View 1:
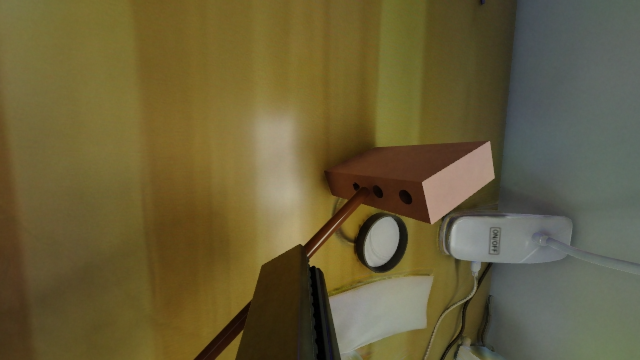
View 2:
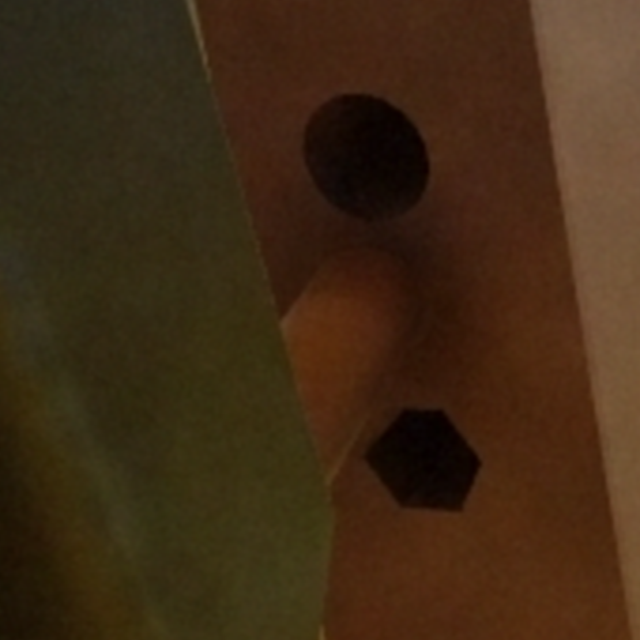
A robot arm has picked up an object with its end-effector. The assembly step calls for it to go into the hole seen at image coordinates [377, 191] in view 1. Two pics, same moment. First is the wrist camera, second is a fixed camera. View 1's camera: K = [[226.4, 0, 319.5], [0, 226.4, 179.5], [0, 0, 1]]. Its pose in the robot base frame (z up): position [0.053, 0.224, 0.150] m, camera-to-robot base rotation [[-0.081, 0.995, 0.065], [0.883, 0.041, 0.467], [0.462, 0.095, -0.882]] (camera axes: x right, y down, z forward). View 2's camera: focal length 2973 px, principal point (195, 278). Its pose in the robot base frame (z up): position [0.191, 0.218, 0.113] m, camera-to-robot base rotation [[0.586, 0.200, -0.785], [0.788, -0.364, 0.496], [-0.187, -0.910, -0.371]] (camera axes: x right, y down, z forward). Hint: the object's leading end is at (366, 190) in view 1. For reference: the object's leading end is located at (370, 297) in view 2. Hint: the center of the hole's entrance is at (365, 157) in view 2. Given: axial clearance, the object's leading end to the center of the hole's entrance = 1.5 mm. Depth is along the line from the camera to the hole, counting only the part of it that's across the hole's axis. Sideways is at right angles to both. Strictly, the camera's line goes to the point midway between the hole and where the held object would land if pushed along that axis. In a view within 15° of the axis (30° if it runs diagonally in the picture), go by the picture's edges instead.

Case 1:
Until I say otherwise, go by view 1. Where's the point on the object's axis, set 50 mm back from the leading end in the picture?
(304, 255)
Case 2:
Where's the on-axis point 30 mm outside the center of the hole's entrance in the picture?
(333, 217)
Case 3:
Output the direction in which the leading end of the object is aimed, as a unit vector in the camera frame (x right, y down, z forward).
[0.68, -0.61, 0.41]
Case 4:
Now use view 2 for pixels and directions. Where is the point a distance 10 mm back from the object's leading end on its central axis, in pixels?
(332, 356)
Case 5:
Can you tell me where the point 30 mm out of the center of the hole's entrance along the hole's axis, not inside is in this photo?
(107, 398)
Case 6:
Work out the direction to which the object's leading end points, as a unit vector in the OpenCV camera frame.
[0.26, -0.31, 0.92]
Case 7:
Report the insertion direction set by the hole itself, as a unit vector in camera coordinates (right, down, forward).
[0.46, -0.42, 0.79]
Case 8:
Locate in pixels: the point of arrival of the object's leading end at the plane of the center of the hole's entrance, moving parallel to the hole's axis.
(381, 286)
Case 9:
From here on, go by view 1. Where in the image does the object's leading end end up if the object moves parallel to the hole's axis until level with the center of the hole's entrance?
(368, 189)
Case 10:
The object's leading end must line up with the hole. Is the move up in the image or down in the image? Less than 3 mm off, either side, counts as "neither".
down
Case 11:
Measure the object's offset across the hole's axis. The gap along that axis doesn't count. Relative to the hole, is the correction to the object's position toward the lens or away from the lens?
Toward the lens
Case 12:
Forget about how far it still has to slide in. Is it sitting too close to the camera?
No
